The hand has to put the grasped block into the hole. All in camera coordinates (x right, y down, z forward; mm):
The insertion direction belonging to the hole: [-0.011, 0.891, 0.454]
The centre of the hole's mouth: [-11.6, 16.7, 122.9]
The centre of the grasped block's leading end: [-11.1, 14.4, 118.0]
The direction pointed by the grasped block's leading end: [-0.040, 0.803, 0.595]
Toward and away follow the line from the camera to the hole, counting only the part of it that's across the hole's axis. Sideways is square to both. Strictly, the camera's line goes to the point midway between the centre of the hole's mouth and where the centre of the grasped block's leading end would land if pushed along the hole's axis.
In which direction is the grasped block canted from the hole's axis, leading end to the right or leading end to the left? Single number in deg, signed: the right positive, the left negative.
-1

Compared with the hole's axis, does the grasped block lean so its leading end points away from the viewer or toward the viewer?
away

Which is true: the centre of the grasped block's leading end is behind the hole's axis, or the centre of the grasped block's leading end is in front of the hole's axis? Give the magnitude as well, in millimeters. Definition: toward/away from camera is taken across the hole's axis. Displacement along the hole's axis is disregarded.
in front, 3.3 mm
